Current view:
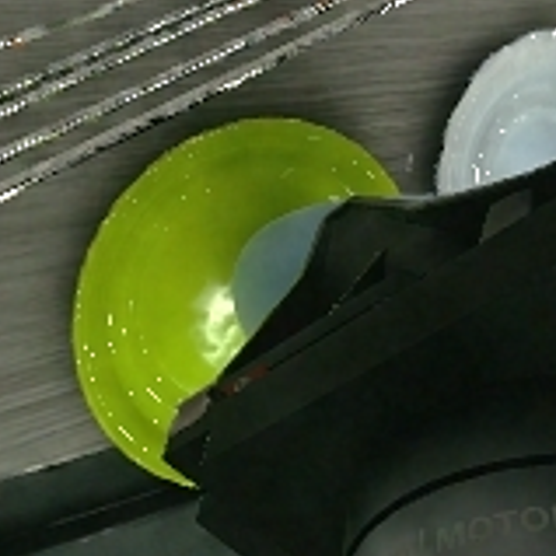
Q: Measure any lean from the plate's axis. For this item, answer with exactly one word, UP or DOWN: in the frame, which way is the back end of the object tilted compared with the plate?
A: UP

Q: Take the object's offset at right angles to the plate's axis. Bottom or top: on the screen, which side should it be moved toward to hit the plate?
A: bottom

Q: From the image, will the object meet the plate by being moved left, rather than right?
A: Yes

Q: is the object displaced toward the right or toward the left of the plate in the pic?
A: toward the right

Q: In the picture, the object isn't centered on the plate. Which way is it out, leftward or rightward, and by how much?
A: Rightward, 8.2 mm
